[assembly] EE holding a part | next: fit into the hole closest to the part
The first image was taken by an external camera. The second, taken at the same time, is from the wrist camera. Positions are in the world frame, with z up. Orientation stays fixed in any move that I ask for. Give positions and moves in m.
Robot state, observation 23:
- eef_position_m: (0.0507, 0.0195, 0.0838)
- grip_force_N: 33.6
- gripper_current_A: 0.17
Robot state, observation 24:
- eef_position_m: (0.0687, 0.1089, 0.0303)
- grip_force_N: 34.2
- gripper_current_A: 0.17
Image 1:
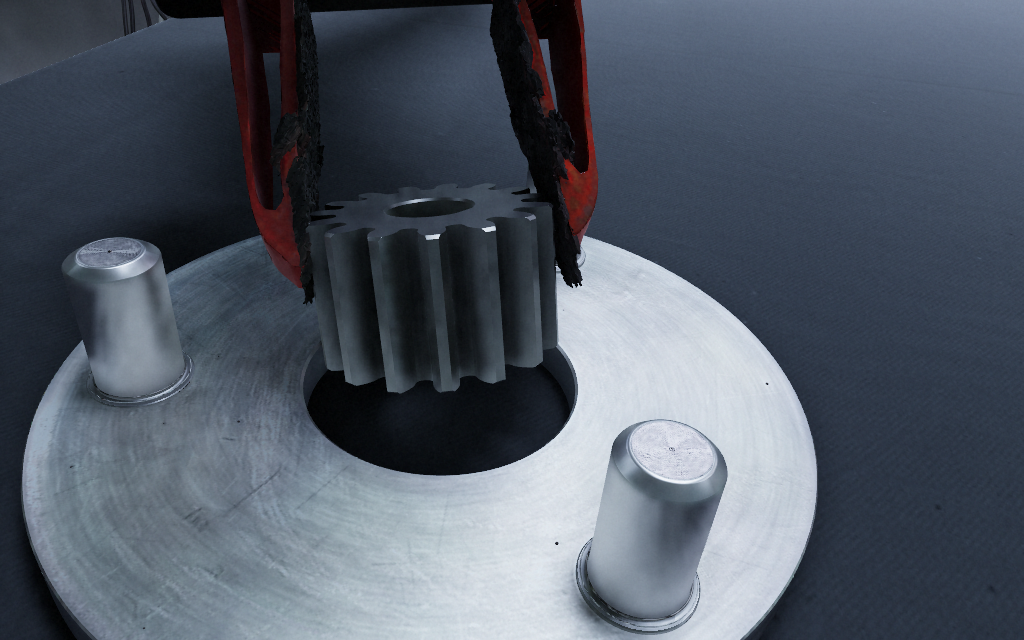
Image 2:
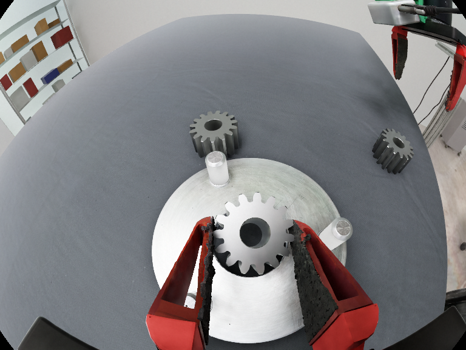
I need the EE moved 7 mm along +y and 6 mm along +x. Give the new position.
(0.0747, 0.1159, 0.0303)
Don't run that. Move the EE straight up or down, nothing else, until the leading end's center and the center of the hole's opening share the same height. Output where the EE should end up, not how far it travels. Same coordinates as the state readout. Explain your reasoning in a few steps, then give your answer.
Now at (0.0687, 0.1089, 0.0303)
Move by (0.0000, 0.0000, -0.0077)
x: 0.0687 + 0.0000 = 0.0687
y: 0.1089 + 0.0000 = 0.1089
z: 0.0303 - 0.0077 = 0.0226
Answer: (0.0687, 0.1089, 0.0226)
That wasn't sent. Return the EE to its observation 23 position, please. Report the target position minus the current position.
(-0.0180, -0.0894, 0.0535)
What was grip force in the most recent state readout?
34.2 N
